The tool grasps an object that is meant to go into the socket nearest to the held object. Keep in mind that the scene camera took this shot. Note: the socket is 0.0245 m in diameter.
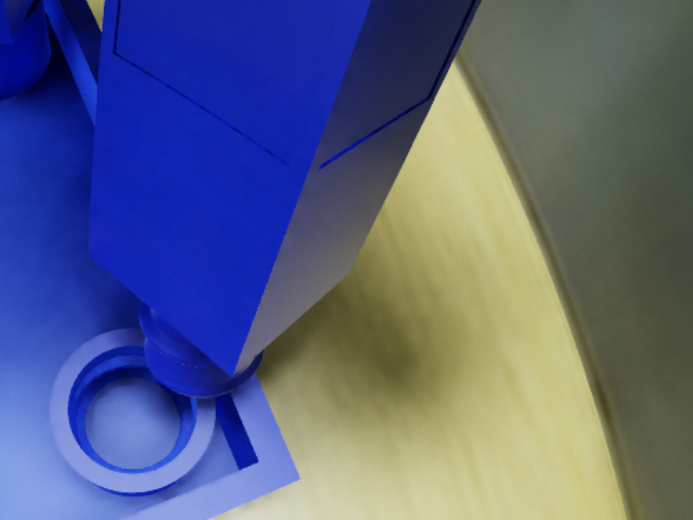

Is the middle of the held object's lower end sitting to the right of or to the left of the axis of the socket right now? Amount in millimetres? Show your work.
Bottom at [197, 353], socket at [132, 408]
Gap along the axis ≈ 5.2 mm
Pushed straight in, it lands at [195, 359]
Its miss has a component of 62.3 px to the right
Scale that way ≈ 5.26 px/mm
Offset = 62.3 / 5.26 = 11.8 mm
So: 11.8 mm right
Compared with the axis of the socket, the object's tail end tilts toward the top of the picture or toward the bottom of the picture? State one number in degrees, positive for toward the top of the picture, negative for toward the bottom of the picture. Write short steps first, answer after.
Bottom at [197, 353]
50 mm back along its center line: [258, 138]
If it were straight, that would be at [235, 246]
The difference has a component of 121.3 px toward the top of the picture
At about 7.23 px/mm, that's 121.3 / 7.23 = 16.8 mm
Its tail end leans asin(16.8 / 50) = 20° that way, so its bottom points toward the bottom of the picture
So: 20
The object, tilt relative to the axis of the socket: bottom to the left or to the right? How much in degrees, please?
4° left
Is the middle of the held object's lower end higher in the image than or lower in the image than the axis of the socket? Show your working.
Bottom at [197, 353], socket at [132, 408]
Gap along the axis ≈ 5.2 mm
Pushed straight in, it lands at [195, 359]
Its miss has a component of 50.4 px toward the top of the picture
Scale that way ≈ 5.16 px/mm
Offset = 50.4 / 5.16 = 9.8 mm
So: higher
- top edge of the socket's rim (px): [134, 345]
